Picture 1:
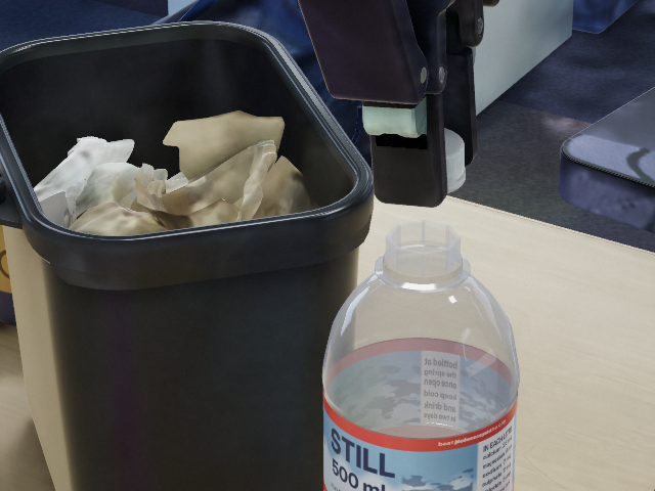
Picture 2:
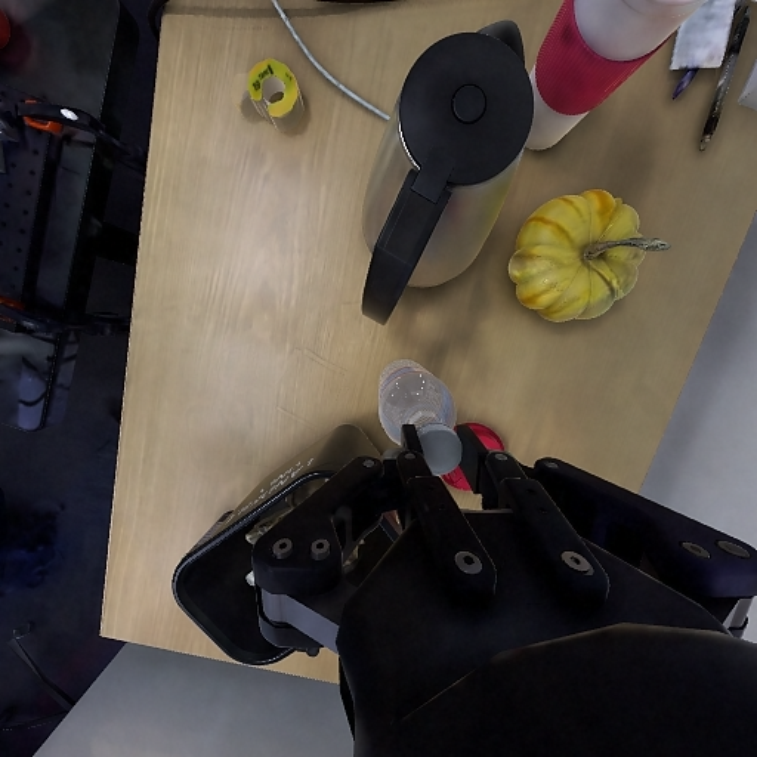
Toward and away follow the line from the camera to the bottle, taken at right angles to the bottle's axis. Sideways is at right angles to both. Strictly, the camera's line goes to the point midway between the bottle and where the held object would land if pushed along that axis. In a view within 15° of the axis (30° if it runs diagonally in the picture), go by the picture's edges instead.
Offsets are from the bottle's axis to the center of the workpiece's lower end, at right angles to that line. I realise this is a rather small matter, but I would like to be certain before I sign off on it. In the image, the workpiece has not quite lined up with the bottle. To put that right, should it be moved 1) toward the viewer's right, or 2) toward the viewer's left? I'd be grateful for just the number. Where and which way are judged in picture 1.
1

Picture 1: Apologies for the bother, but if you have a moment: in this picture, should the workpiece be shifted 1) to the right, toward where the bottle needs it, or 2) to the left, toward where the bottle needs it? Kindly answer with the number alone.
1
